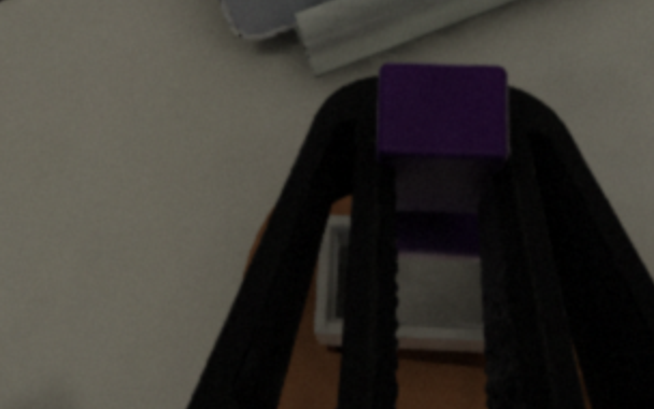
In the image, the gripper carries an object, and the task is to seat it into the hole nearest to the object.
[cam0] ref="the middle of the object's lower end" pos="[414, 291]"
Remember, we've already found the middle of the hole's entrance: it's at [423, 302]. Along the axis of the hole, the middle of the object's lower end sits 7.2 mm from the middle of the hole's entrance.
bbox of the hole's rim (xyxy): [326, 238, 518, 371]
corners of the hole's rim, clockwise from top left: [339, 238], [518, 255], [513, 371], [326, 351]
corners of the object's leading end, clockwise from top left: [325, 233], [506, 240], [507, 353], [319, 345]
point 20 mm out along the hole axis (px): [423, 279]
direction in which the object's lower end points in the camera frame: [0.04, 0.38, 0.92]
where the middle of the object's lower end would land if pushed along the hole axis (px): [414, 299]
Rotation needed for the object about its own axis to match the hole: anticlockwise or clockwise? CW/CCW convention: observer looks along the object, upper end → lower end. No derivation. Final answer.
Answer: clockwise
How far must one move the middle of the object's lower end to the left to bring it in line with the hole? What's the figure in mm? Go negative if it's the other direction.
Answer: -2
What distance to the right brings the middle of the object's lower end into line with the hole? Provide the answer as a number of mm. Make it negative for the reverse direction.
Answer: +2
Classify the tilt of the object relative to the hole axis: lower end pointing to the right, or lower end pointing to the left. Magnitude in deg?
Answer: left, 2 degrees
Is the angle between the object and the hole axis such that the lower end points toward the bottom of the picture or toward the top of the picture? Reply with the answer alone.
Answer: up
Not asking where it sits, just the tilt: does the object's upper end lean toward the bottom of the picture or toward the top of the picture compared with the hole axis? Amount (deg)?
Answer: down, 3 degrees
